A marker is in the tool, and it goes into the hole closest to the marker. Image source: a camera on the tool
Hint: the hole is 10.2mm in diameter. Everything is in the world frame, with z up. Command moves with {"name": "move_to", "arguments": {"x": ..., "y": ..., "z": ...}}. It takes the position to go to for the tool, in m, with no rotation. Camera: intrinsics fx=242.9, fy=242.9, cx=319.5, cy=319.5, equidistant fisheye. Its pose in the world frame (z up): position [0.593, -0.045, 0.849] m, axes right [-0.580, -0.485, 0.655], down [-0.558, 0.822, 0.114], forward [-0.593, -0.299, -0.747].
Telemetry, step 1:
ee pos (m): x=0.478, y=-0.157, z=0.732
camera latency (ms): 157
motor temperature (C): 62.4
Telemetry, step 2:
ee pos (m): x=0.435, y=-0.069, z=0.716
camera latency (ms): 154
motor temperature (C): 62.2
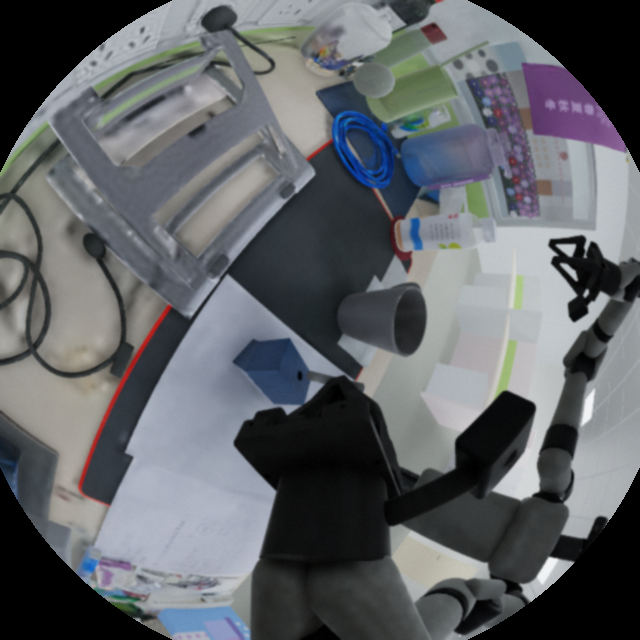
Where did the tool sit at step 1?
x=0.478, y=-0.157, z=0.732
